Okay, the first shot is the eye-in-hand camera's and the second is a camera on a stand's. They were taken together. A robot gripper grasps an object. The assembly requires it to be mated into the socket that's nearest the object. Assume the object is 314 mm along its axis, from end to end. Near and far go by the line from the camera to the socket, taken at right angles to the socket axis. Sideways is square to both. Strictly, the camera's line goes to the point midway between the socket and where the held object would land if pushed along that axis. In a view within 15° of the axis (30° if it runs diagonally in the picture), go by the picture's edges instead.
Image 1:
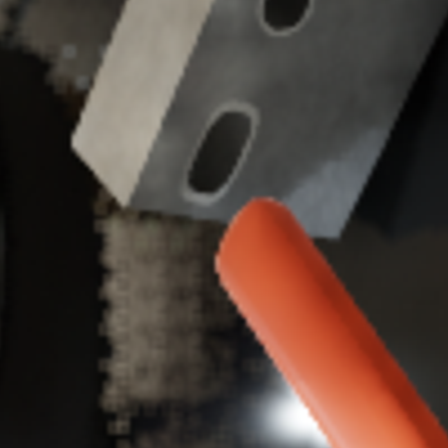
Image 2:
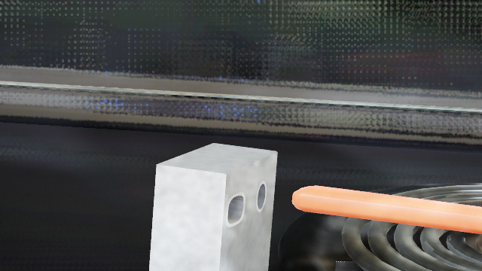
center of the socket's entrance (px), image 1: (220, 153)
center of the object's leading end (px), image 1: (241, 224)
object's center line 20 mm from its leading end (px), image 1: (293, 302)
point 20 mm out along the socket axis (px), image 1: (274, 204)
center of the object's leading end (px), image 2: (296, 196)
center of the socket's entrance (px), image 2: (235, 209)
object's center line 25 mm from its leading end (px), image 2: (360, 204)
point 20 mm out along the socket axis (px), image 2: (287, 216)
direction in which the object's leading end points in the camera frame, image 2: [-0.90, -0.10, 0.43]
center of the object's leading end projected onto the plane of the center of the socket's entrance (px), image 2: (234, 188)
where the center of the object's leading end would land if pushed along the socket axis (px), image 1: (177, 160)

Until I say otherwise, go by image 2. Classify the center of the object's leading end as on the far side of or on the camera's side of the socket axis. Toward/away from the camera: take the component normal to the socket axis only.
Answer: camera's side

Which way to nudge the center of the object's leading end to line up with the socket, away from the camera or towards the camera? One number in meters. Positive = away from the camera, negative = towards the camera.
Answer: 0.005

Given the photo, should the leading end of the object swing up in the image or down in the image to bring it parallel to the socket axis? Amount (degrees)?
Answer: 0 degrees

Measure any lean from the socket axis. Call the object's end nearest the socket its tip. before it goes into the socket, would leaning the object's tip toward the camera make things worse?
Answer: no

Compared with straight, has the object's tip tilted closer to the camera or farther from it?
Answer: Farther from the camera.

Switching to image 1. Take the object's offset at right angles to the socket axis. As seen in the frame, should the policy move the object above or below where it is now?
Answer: Above

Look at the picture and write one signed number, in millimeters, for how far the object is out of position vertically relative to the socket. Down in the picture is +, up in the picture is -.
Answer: +7 mm
